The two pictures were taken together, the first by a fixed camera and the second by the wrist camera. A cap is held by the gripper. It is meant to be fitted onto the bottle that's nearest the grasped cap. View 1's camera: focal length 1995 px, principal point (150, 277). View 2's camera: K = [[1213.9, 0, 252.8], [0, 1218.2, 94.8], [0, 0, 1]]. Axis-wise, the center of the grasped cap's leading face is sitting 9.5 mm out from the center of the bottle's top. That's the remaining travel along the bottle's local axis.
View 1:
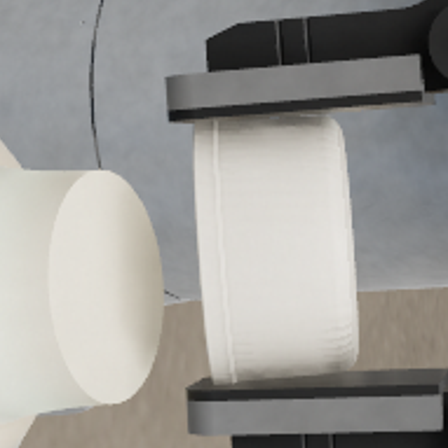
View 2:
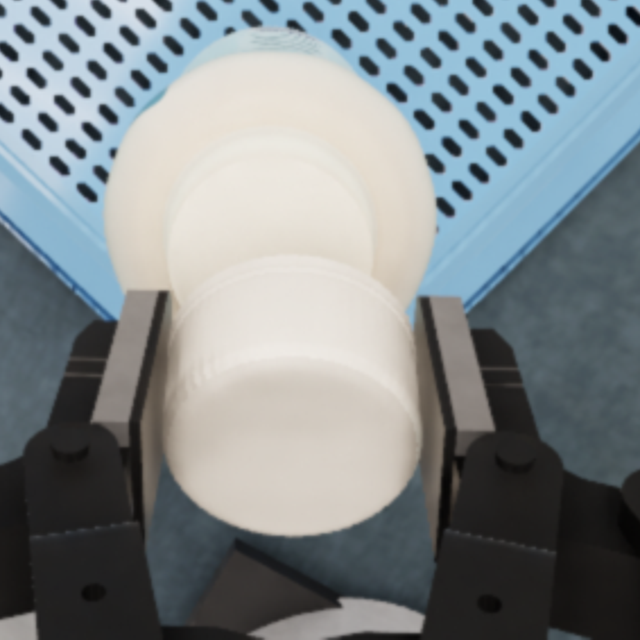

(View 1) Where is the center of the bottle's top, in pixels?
(108, 286)
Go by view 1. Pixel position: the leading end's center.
(204, 253)
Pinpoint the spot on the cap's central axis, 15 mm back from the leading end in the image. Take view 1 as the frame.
(304, 245)
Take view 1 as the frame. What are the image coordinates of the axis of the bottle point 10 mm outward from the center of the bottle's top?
(169, 283)
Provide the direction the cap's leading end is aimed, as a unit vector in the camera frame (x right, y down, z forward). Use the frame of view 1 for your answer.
[-0.99, 0.07, 0.07]
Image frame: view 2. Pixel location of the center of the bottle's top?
(270, 258)
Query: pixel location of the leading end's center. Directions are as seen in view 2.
(291, 353)
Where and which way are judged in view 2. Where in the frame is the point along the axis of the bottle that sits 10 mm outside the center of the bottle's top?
(270, 273)
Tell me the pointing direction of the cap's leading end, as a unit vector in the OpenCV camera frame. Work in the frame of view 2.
[0.02, -0.51, 0.86]
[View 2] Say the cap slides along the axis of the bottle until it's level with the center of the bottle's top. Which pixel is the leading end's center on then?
(290, 334)
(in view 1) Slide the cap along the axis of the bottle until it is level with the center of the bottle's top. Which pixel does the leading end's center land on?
(148, 256)
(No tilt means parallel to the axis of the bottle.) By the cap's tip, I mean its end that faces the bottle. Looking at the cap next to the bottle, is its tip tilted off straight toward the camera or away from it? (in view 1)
Its tip is tilted off toward the camera.
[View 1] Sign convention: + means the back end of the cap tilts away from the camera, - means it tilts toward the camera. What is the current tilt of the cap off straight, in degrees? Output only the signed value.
+23.7
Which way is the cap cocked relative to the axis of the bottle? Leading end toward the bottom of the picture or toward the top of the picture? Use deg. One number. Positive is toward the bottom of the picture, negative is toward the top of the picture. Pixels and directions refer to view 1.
0.5
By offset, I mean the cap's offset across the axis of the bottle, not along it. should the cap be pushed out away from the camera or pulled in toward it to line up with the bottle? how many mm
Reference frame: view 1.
pulled in toward the camera, 13 mm
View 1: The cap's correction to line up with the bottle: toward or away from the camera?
Toward
